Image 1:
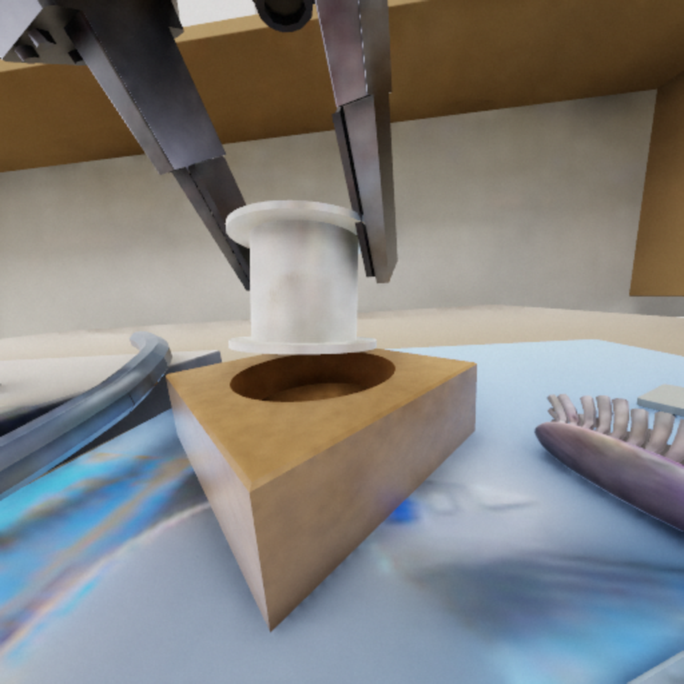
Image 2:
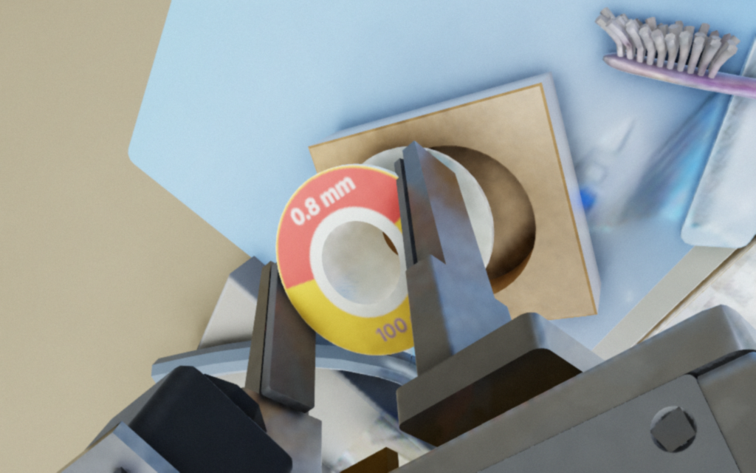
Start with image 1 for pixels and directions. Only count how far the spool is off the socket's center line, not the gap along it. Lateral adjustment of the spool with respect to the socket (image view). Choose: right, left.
Right
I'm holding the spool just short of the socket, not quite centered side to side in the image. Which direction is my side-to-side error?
Leftward.
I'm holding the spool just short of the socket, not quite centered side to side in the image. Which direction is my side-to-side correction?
Rightward.
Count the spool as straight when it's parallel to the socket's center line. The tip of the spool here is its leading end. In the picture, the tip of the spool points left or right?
left
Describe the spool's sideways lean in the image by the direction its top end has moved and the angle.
Right, 5°
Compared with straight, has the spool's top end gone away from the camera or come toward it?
Away
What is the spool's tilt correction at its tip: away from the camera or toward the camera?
The tip needs 5° away from the camera.
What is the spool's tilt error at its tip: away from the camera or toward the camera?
The tip is off by 5° toward the camera.
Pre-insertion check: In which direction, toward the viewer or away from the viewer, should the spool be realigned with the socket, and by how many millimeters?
Toward the viewer, 10.2 mm
